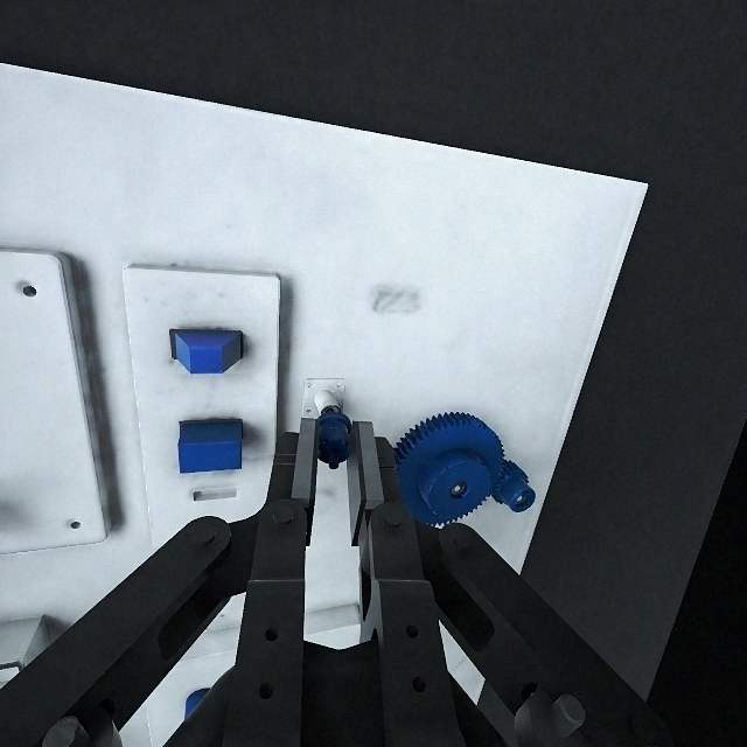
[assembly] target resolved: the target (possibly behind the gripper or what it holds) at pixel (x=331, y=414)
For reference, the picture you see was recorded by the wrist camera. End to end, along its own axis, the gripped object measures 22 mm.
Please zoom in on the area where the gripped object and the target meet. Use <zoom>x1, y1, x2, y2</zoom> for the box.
<zoom>280, 370, 400, 490</zoom>
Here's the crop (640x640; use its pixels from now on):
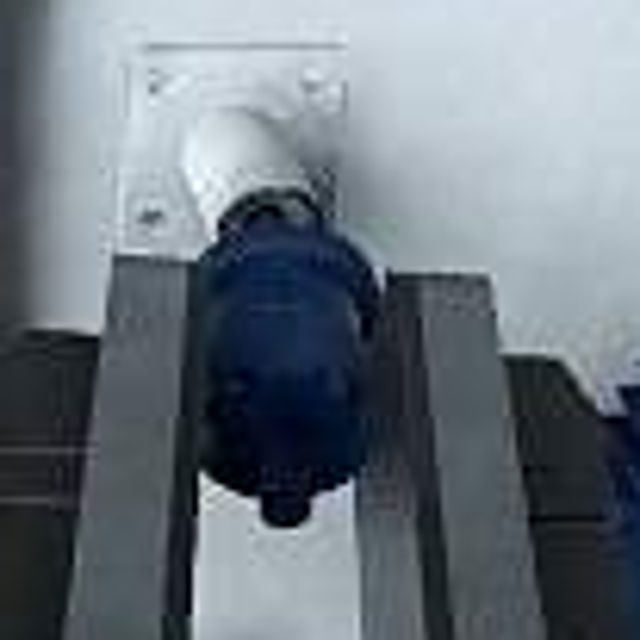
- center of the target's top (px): (272, 239)
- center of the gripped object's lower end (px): (280, 293)
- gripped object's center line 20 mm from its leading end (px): (285, 492)
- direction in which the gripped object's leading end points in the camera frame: [-0.10, -0.56, 0.83]
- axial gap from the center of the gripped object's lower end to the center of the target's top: 0.002 m
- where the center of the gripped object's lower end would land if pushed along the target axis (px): (275, 279)
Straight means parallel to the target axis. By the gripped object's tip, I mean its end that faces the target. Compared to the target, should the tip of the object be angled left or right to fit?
Left.
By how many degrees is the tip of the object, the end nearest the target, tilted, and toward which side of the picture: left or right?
14° to the right
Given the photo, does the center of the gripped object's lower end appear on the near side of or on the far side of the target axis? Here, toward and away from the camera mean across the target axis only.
far side
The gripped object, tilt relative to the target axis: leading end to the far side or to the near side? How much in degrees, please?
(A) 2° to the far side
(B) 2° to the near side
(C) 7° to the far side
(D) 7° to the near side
D
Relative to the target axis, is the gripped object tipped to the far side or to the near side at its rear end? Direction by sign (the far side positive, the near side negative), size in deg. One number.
7
